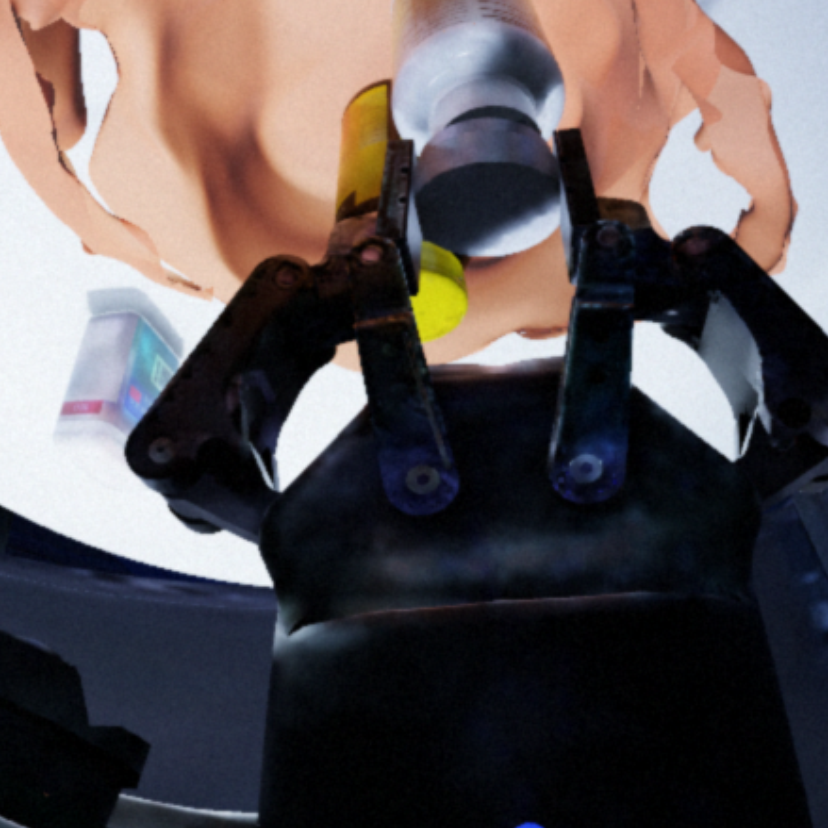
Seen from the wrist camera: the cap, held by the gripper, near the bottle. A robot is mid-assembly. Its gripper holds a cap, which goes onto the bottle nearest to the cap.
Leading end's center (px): (485, 166)
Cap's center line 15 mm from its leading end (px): (488, 209)
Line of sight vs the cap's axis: 48 degrees
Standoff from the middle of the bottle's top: 0.0140 m
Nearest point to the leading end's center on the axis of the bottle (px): (495, 181)
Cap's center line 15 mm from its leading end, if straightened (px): (493, 203)
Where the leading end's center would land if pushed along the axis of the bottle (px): (479, 135)
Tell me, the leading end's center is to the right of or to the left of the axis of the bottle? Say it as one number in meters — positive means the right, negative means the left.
-0.0018
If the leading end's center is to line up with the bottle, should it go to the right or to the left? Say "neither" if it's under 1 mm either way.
Right
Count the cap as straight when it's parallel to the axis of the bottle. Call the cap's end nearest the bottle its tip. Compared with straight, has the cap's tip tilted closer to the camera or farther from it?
Closer to the camera.
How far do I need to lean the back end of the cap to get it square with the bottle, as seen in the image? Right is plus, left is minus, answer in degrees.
6°
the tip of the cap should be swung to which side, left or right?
left
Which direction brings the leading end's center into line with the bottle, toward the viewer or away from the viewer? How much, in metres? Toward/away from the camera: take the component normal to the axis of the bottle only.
Away, 0.0061 m
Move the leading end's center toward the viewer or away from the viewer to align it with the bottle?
Away
